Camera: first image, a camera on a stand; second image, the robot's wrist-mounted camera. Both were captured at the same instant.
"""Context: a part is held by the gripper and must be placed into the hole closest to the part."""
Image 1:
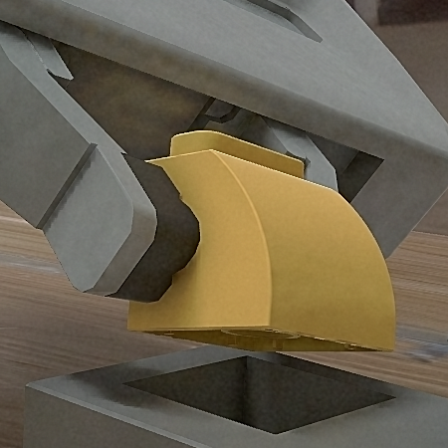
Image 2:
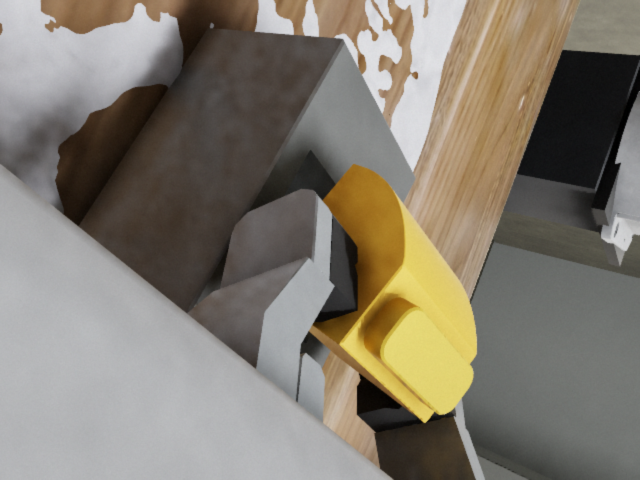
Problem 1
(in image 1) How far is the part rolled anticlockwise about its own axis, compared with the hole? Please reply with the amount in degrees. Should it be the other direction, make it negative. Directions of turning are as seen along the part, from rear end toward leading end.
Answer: -4.1

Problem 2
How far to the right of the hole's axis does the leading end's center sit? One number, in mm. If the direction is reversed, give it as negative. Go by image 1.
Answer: -1

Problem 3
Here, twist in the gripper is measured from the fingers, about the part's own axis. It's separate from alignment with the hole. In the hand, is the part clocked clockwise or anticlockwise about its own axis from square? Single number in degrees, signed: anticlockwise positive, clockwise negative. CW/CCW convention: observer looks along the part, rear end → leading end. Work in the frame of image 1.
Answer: +1.4

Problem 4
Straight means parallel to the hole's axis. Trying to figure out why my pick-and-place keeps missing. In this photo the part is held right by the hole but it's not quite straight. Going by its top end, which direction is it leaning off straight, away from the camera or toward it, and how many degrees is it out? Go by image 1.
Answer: Away from the camera, 18.8°

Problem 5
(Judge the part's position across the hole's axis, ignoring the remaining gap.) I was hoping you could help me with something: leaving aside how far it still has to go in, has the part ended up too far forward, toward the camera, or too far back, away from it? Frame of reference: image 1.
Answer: forward

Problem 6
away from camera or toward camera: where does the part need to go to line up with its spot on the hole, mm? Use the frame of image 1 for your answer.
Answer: away from camera, 2 mm
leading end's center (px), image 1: [259, 341]
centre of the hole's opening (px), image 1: [259, 390]
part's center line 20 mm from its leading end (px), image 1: [268, 222]
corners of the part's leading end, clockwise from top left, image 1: [125, 330], [268, 327], [395, 352], [253, 351]
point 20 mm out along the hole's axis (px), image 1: [268, 274]
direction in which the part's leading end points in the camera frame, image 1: [-0.09, 0.99, -0.12]
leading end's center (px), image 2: [344, 265]
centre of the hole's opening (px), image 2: [308, 253]
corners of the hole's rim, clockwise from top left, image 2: [310, 149], [366, 225], [306, 343], [232, 288]
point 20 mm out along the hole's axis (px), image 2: [385, 278]
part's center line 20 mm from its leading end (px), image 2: [407, 299]
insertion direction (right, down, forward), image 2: [-0.79, -0.25, 0.55]
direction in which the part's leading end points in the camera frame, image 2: [-0.56, -0.29, 0.77]
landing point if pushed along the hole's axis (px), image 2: [312, 254]
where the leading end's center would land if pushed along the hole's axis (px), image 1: [255, 392]
